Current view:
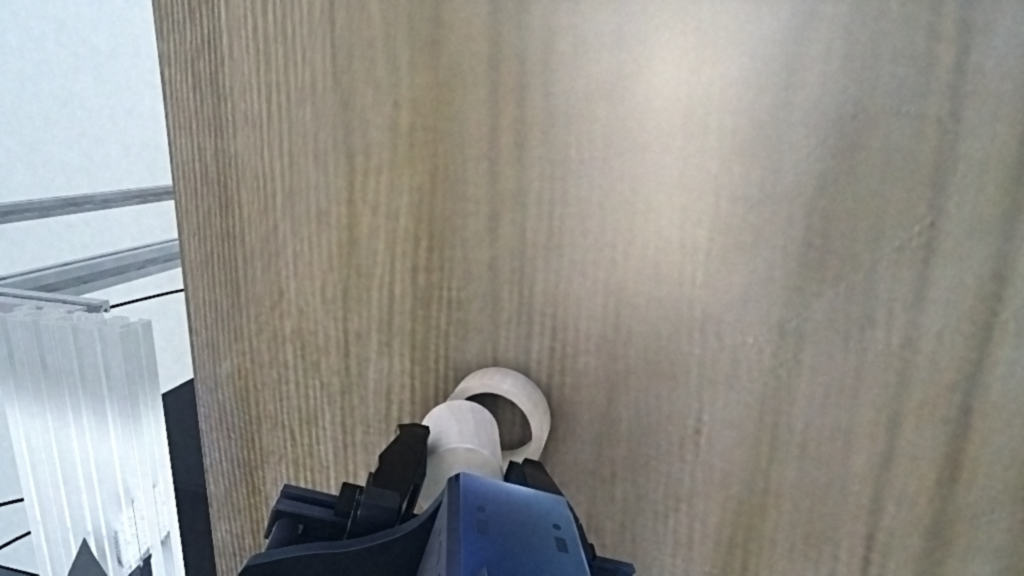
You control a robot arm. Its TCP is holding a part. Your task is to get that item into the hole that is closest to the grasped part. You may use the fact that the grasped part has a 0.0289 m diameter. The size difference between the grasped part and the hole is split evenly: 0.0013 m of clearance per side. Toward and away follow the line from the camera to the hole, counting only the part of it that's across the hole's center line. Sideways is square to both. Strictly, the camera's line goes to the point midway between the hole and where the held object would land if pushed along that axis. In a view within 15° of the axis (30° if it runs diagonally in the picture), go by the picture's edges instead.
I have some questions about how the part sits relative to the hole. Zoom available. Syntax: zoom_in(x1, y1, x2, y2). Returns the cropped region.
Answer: zoom_in(330, 340, 550, 560)
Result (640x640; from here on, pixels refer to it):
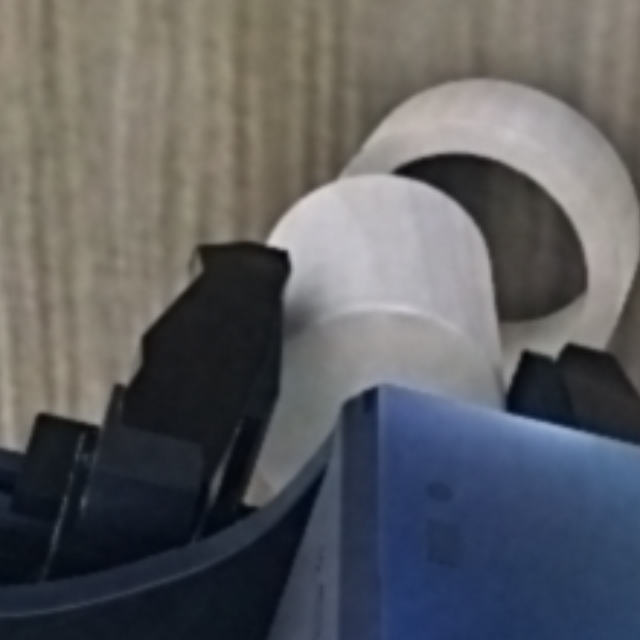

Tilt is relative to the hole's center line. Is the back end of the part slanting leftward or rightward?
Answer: It slants rightward.

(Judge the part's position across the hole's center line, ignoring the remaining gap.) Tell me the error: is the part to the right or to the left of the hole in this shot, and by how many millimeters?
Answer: To the left, 9.3 millimeters

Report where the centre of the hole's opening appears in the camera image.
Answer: (467, 268)

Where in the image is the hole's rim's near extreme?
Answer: (525, 175)

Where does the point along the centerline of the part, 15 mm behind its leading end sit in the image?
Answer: (375, 344)

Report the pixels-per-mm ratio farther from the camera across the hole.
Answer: 6.7

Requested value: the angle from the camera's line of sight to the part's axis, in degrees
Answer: 31

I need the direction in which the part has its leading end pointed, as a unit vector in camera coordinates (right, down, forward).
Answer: [-0.09, -0.29, 0.95]

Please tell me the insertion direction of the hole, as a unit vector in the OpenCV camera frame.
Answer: [0.24, -0.25, 0.94]

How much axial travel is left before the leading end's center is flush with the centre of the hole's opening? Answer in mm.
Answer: 9.6 mm

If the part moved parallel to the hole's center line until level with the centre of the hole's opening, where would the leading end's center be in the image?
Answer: (399, 241)

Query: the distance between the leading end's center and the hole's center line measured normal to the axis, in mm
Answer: 9.6
